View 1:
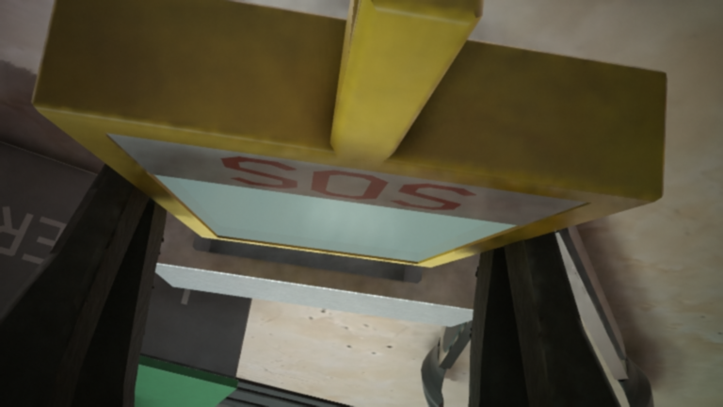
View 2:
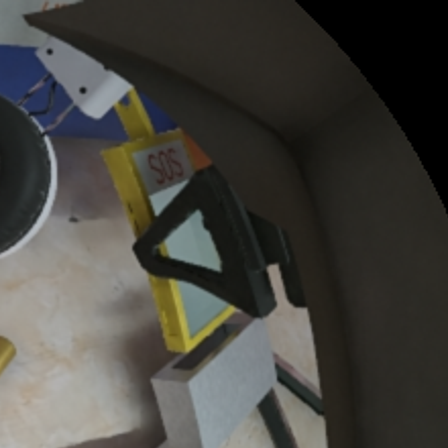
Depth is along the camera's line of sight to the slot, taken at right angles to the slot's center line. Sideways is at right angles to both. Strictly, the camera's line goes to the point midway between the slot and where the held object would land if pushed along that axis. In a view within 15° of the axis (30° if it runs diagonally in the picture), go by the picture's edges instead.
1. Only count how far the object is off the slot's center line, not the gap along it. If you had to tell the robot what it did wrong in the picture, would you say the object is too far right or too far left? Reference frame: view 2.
I'd say it's too far left.

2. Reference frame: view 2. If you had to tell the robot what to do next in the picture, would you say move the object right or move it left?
I'd say move it right.

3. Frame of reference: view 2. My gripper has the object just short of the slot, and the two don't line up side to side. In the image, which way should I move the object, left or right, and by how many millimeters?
Right, 0.7 mm

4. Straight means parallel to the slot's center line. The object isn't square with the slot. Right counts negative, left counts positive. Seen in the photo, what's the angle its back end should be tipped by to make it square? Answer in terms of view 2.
5°

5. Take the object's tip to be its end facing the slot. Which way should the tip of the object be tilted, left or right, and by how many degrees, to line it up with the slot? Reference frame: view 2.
Right, 5 degrees

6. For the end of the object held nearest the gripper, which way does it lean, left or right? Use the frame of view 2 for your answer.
right

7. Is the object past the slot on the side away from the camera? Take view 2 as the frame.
Yes

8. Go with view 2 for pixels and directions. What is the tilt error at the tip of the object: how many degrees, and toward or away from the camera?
4° away from the camera

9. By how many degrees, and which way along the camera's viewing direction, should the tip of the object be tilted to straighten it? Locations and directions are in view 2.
4° toward the camera

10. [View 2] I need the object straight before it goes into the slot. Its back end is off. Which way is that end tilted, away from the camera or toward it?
Toward the camera.
